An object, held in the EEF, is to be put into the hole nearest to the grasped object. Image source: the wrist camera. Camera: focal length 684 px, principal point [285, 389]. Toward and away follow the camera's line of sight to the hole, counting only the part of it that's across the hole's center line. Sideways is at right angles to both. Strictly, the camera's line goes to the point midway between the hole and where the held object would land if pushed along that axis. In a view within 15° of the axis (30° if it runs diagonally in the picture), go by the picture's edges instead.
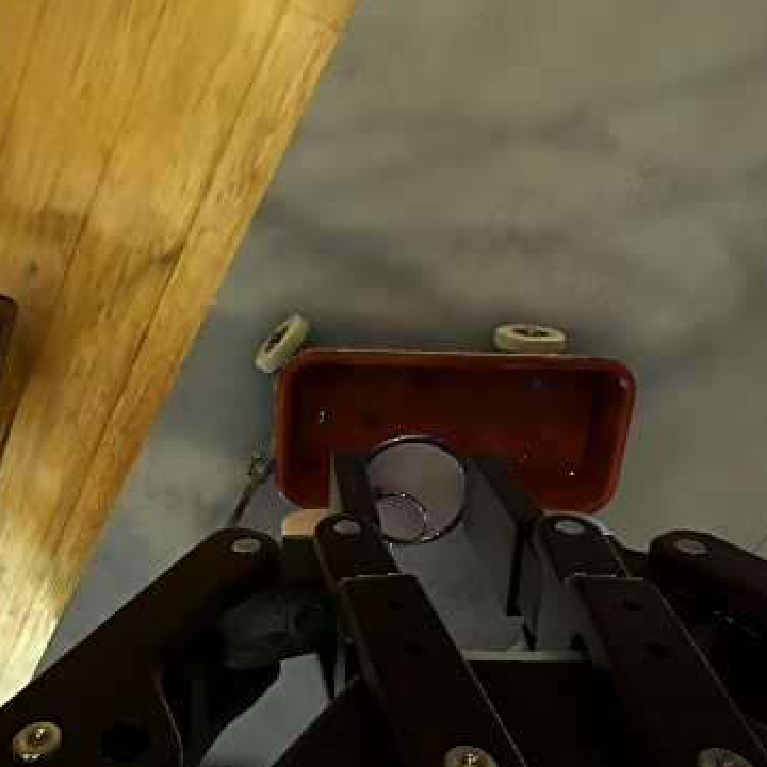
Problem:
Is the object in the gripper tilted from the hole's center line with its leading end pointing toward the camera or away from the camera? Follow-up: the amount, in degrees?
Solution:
2° toward
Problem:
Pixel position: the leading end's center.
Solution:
[406, 489]
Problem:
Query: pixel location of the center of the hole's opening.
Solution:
[451, 438]
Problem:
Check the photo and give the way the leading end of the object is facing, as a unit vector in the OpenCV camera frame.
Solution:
[0.00, -0.38, 0.93]
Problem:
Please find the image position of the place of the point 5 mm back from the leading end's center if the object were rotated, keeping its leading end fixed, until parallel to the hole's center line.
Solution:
[409, 498]
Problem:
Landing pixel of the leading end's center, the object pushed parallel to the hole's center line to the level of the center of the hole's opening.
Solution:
[391, 443]
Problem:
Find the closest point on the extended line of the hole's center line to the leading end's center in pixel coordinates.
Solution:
[476, 484]
